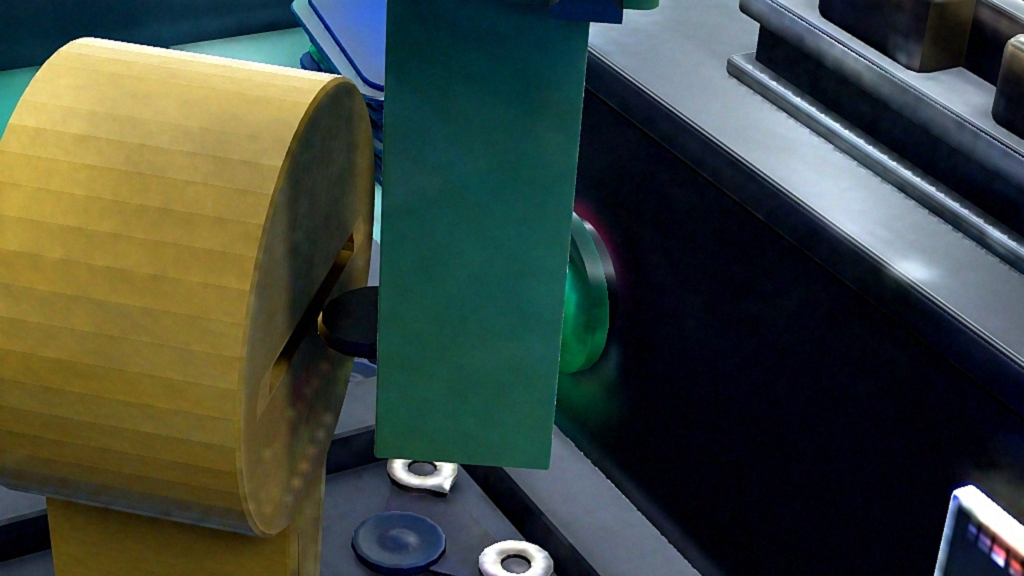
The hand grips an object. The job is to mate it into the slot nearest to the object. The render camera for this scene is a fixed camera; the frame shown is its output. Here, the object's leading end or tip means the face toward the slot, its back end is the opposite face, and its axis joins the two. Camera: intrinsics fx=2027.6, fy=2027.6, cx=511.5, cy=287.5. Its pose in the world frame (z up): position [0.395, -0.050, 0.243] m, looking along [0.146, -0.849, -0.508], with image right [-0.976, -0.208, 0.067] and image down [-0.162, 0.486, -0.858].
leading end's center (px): (317, 317)

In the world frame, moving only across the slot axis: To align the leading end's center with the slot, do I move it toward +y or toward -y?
-y

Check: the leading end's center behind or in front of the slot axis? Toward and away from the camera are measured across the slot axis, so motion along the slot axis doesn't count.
in front

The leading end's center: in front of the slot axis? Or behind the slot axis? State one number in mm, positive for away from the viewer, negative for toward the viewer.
-2.0

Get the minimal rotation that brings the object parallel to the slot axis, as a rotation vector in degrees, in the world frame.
[0, -4, -5]
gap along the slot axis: 1.3 mm
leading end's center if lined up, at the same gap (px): (322, 309)
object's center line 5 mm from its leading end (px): (350, 319)

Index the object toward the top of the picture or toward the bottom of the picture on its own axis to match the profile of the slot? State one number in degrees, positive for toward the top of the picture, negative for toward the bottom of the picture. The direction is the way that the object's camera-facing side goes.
1
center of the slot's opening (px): (314, 307)

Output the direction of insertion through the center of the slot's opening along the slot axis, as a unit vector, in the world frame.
[1.00, 0.00, 0.00]
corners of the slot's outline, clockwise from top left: (354, 227), (354, 252), (268, 398), (269, 371)
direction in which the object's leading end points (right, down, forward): [-0.99, -0.06, 0.11]

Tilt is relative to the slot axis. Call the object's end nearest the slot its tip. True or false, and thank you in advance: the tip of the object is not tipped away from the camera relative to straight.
True

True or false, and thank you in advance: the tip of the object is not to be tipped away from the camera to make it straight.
False
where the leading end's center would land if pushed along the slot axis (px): (309, 316)
